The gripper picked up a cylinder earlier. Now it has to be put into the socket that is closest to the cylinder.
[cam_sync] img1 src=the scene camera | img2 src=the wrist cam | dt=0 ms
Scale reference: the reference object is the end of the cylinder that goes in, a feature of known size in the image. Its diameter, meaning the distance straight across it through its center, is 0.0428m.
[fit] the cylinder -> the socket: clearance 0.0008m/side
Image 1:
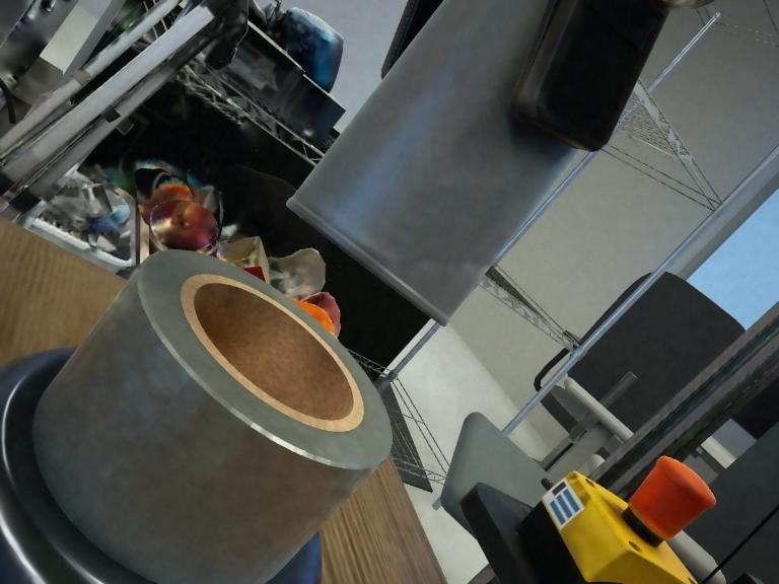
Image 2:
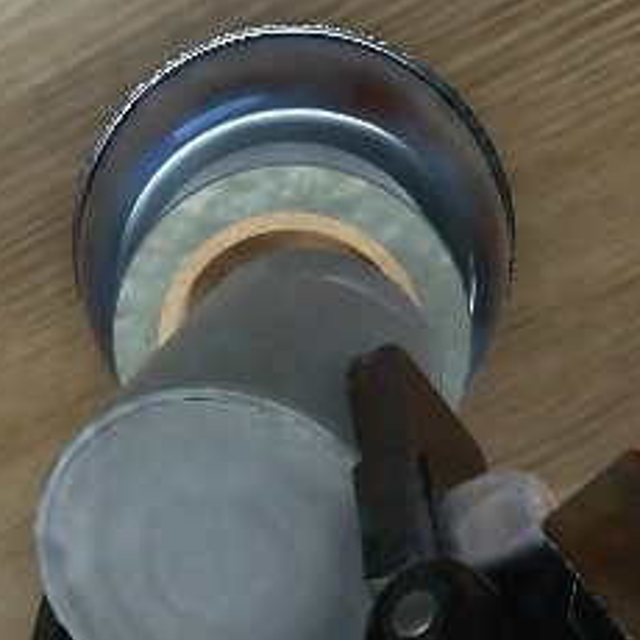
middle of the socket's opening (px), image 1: x=278, y=348
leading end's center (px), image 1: x=365, y=267
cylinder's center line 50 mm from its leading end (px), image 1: x=508, y=81
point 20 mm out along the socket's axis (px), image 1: x=333, y=283
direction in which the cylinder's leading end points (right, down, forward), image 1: [-0.61, 0.79, 0.02]
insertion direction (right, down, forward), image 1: [-0.65, 0.74, 0.20]
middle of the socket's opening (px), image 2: x=291, y=343
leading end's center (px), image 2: x=310, y=373
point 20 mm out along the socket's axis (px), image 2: x=291, y=375
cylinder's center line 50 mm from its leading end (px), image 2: x=242, y=512
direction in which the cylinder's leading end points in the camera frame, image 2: [0.22, -0.28, 0.93]
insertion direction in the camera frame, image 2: [0.04, -0.24, 0.97]
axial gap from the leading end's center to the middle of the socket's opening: 28 mm
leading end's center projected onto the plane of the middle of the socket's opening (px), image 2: x=308, y=328
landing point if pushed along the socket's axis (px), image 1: x=285, y=360
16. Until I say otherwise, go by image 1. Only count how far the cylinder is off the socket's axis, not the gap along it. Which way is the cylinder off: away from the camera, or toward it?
toward
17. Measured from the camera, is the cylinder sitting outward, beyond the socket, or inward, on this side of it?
Inward
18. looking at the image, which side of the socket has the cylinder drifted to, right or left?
right
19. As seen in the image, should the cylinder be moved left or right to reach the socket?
Left
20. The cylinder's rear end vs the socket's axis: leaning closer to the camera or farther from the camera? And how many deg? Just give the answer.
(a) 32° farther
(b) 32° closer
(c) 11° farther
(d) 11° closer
c
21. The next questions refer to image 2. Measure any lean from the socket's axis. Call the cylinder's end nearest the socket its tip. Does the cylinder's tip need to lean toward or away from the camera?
It needs to lean away from the camera.
